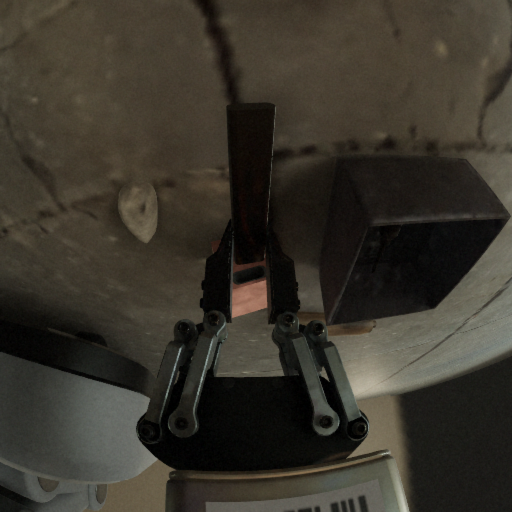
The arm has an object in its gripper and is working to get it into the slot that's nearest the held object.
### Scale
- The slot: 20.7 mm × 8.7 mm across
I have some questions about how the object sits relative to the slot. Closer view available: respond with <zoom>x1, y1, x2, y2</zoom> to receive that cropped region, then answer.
<zoom>170, 160, 320, 310</zoom>
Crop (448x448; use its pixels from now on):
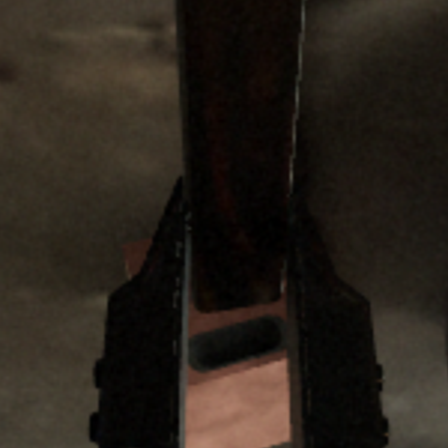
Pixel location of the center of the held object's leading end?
[237, 294]
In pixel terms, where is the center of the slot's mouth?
[237, 342]
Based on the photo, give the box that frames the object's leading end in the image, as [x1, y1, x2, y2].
[191, 275, 282, 313]
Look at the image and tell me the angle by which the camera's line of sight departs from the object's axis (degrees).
37.3 degrees
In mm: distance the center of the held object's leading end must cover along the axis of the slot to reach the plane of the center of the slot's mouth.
13 mm
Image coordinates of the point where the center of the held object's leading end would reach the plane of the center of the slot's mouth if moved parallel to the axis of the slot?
[237, 327]
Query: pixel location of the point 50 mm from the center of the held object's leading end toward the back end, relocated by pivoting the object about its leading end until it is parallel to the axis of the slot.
[235, 121]
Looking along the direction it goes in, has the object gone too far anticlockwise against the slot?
No
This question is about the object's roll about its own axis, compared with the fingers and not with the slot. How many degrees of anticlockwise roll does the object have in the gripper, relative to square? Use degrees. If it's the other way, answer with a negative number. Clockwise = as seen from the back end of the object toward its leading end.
11.4
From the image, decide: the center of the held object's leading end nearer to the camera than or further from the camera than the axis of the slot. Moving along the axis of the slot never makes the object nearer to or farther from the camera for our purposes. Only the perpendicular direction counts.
further
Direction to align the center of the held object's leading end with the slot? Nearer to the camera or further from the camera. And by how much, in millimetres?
nearer, 4 mm
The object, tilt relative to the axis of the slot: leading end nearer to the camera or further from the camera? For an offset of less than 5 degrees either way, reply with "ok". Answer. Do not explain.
ok
